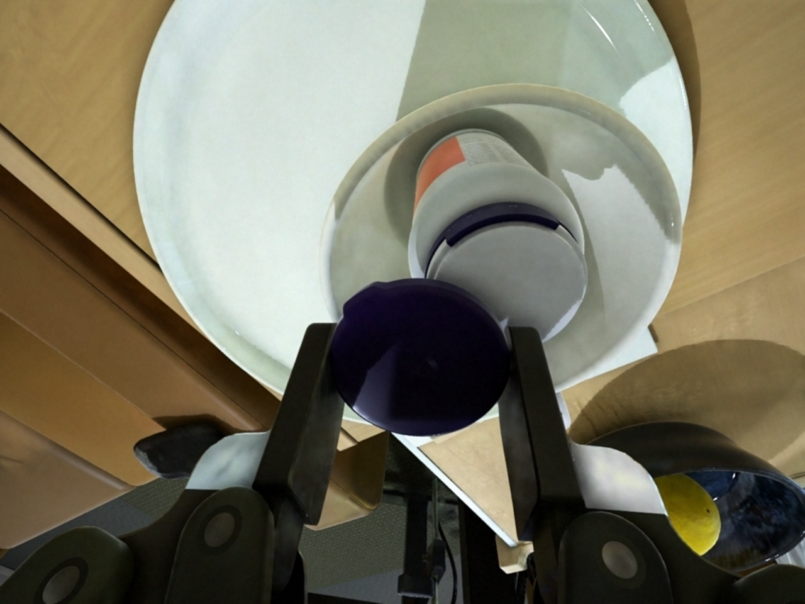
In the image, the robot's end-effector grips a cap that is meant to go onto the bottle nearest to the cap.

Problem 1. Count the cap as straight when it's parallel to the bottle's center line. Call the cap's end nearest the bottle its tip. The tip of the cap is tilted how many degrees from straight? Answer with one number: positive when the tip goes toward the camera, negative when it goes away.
-7°

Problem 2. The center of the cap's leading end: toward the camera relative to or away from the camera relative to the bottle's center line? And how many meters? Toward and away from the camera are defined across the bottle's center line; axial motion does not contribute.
0.0042 m away

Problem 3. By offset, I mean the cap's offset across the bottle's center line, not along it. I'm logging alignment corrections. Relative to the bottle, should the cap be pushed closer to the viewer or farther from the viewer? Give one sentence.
It should be pushed closer to the viewer.

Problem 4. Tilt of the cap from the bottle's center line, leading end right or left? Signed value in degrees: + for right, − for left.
-1

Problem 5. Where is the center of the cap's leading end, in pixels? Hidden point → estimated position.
(416, 356)

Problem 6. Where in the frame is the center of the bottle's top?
(506, 296)

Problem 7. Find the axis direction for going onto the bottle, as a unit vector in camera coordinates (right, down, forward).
[0.07, -0.53, 0.84]

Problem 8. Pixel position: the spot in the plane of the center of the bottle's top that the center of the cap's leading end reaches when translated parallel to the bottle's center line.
(418, 322)
